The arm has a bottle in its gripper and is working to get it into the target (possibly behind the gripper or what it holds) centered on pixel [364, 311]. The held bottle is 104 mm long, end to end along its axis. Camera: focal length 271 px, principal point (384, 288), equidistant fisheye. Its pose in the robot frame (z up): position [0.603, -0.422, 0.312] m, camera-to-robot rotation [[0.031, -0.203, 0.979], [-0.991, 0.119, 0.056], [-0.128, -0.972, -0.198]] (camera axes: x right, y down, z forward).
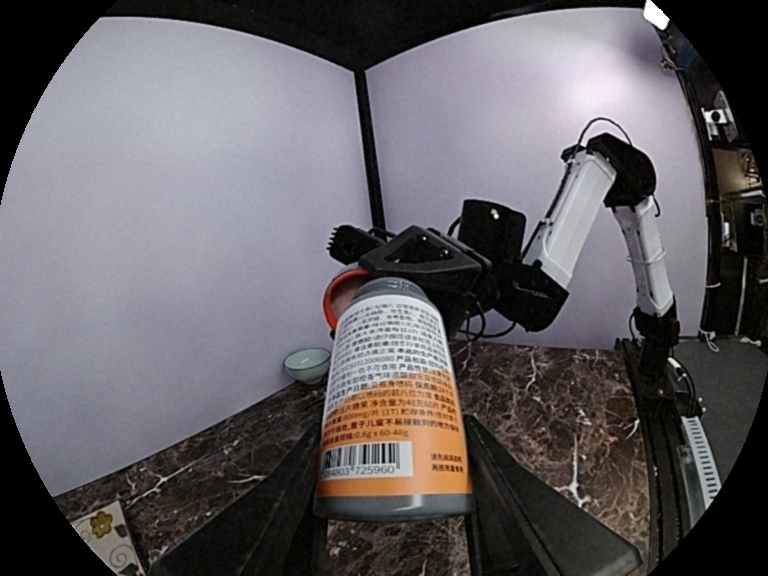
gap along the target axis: 0.0115 m
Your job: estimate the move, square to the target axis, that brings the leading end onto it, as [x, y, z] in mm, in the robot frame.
[1.2, 15.6, -5.9]
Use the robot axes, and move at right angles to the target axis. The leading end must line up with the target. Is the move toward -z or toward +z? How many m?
0.0059 m -z
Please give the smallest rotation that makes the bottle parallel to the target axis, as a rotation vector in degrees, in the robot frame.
[0, 15, 1]
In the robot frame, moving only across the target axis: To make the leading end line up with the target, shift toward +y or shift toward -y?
+y
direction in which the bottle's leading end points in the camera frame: [0.00, -0.62, 0.79]
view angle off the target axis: 28.1°
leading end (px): (389, 307)
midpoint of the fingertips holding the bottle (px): (393, 432)
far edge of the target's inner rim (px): (363, 343)
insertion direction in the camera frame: [0.01, -0.39, 0.92]
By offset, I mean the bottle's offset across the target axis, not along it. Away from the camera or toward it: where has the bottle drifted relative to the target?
Toward it
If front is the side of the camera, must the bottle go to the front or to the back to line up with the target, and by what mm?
To the back, 9.0 mm.
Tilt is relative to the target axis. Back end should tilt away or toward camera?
toward
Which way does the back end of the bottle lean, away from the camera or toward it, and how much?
Away from the camera, 15.0 degrees.
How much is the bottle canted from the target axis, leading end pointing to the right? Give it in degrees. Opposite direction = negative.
-1.6
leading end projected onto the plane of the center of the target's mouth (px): (389, 298)
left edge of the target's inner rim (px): (325, 308)
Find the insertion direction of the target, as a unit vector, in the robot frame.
[0.98, 0.00, 0.20]
